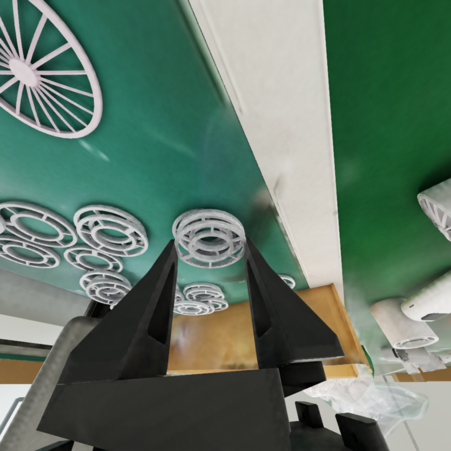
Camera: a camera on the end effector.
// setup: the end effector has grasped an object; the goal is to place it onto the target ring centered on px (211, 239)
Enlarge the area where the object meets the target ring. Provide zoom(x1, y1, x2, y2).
zoom(130, 130, 270, 270)
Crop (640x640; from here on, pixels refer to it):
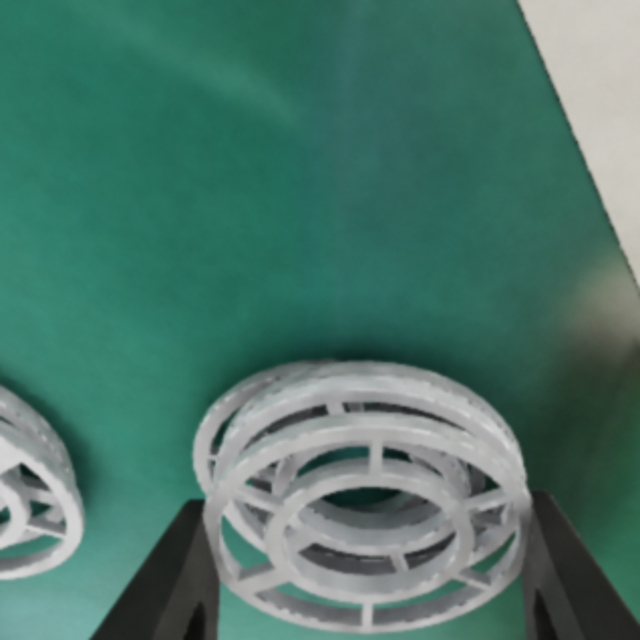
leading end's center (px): (371, 523)
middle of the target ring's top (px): (371, 502)
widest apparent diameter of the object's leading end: 317 px
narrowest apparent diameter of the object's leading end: 199 px
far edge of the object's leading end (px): (365, 610)
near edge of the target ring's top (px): (379, 391)
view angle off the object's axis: 51°
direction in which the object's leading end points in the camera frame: [-0.06, -0.71, 0.70]
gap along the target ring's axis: 6.0 mm
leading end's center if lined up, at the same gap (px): (369, 531)
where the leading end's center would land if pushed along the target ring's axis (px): (373, 494)

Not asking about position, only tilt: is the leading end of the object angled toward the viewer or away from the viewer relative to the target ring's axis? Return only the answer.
away

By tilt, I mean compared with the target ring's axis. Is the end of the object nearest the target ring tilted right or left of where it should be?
left

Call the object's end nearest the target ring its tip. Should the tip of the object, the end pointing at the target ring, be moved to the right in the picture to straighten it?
Yes

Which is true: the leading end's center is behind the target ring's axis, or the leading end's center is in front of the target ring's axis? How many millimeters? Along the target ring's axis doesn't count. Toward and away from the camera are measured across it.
2.3 mm in front

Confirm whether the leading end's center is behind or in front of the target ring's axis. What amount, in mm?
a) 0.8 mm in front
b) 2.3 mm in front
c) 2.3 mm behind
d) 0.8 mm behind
b
